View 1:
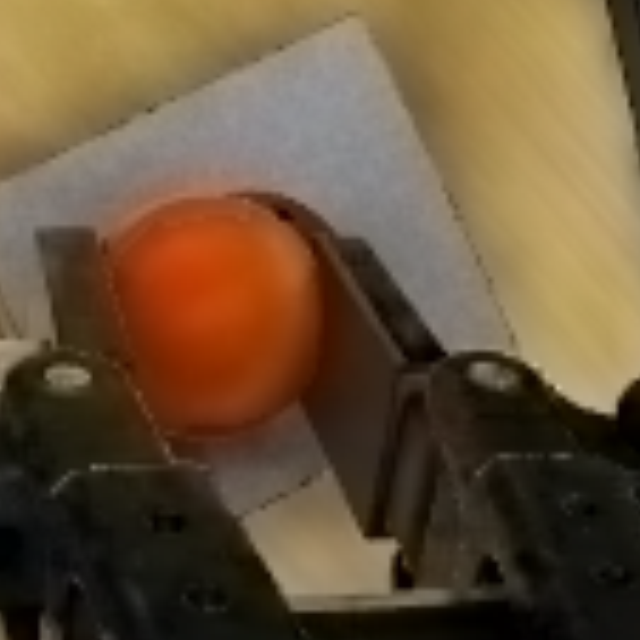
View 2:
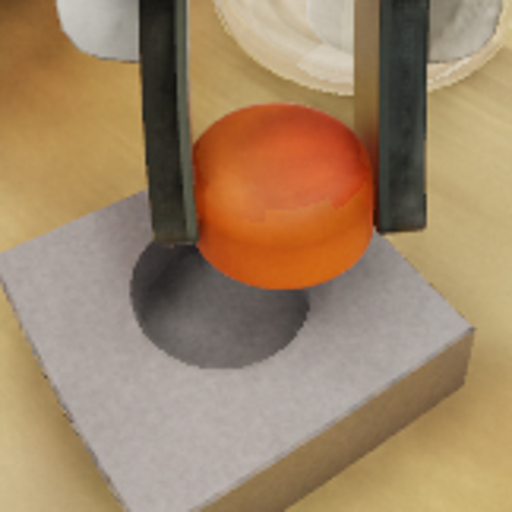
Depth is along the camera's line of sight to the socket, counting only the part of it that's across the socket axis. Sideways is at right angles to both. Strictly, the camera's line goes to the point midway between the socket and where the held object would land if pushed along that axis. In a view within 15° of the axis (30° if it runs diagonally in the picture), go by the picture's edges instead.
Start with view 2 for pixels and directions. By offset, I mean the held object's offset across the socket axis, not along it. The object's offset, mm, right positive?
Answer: 11.5 mm
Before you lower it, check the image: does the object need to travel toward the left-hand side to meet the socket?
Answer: Yes
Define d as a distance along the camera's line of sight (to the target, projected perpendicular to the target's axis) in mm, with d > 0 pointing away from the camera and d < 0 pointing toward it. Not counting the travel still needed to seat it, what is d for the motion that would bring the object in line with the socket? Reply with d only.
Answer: -1.9
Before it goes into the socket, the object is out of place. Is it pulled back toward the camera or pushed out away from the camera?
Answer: Pushed out
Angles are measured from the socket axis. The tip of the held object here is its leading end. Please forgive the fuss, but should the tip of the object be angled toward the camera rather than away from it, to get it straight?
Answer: No
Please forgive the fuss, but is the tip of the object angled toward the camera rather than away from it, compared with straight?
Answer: Yes
